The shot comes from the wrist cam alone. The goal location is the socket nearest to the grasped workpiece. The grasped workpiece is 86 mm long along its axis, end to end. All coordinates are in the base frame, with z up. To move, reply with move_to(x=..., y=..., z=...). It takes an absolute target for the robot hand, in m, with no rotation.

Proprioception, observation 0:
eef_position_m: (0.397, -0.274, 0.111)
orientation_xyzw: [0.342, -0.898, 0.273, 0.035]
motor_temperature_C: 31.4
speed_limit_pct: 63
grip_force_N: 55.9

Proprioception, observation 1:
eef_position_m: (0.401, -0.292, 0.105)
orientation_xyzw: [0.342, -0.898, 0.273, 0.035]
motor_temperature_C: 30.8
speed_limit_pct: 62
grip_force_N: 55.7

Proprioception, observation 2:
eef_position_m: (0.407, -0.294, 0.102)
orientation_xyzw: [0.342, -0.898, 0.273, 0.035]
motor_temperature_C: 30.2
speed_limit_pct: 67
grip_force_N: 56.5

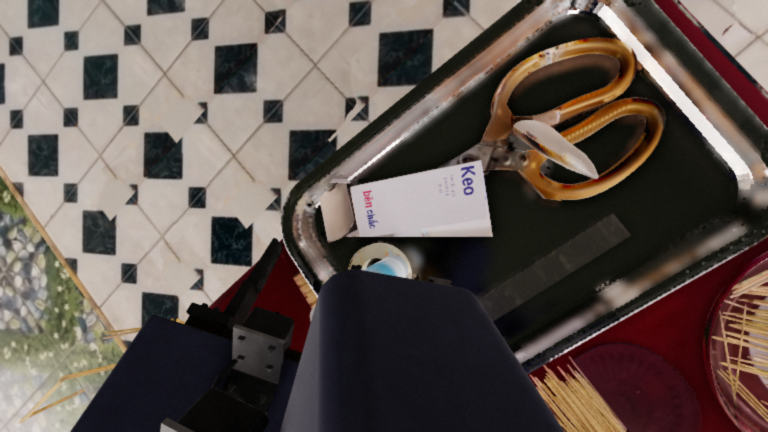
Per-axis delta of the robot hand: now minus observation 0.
(0.010, -0.020, -0.009)
